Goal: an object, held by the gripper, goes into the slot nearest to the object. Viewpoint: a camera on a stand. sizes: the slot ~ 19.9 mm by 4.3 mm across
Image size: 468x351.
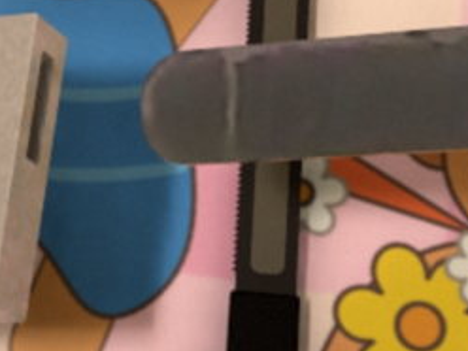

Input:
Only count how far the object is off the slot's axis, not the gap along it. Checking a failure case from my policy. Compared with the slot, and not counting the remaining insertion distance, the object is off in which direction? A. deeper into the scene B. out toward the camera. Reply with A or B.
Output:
A
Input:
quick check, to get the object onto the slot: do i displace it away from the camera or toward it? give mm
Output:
toward the camera, 2.1 mm
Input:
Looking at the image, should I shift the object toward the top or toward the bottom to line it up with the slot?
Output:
Shift it toward the top of the image.
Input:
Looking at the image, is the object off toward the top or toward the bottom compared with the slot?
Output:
It's off toward the bottom of the image.
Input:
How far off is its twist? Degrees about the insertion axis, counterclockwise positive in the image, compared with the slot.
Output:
+15
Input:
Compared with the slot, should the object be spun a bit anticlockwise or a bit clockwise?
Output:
clockwise
